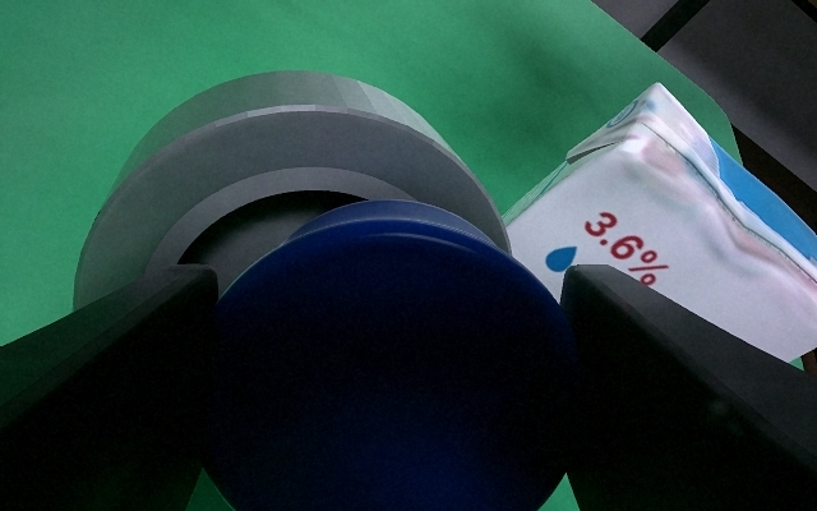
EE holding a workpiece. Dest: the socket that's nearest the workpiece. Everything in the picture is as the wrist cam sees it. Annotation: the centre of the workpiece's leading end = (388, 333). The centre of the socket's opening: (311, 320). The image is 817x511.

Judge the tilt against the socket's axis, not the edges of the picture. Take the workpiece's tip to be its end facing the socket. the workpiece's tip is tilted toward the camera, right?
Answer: no
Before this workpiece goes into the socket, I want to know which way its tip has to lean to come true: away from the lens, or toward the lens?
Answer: Toward the lens
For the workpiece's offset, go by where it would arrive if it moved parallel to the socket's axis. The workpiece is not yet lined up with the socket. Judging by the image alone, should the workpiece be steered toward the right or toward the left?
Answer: Toward the left
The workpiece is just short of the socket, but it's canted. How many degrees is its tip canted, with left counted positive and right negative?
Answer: -9°
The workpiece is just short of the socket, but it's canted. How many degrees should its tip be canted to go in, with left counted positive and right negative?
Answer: +9°
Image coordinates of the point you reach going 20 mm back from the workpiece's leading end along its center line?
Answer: (388, 404)
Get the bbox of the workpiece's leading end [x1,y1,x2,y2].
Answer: [249, 198, 527, 450]
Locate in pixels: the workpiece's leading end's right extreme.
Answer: (526, 308)
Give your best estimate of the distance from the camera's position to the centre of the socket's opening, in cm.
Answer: 10.3 cm
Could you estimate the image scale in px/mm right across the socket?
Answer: 6.3
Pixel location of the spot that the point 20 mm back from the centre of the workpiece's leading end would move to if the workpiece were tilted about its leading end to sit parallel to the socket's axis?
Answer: (418, 423)
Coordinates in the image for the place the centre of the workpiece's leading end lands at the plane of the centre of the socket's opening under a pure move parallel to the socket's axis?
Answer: (380, 308)
